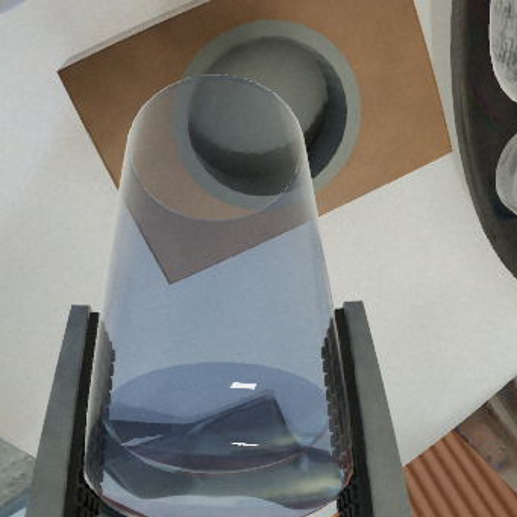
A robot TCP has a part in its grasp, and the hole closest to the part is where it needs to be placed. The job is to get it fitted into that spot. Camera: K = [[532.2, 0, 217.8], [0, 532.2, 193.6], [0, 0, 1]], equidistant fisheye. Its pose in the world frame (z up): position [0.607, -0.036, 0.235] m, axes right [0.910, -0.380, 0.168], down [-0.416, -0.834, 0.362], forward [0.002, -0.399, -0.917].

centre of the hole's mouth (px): (270, 118)
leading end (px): (215, 153)
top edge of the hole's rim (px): (272, 35)
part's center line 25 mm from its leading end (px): (216, 196)
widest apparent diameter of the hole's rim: 164 px
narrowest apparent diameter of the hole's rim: 154 px
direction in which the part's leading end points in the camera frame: [-0.01, -0.60, 0.80]
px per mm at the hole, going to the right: 2.5
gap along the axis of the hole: 14.9 mm
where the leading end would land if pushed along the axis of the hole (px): (209, 142)

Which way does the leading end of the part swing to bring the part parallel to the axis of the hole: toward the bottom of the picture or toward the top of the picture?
down

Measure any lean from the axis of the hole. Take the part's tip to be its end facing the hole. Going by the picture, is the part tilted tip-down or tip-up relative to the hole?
tip-up

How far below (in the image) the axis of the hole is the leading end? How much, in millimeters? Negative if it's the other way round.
+8.2

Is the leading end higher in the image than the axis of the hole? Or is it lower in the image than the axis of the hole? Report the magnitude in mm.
8.2 mm lower

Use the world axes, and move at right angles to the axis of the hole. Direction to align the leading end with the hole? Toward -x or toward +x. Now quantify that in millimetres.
25.2 mm +x

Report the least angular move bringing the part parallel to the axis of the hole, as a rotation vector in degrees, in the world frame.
[-11, 14, 0]

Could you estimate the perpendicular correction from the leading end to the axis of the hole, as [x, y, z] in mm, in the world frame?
[25.2, -1.6, 0.0]

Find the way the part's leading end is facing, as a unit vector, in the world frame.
[0.24, 0.19, -0.95]

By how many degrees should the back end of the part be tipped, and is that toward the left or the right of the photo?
9°, toward the right.

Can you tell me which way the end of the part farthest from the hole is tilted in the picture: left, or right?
Left
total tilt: 18 degrees
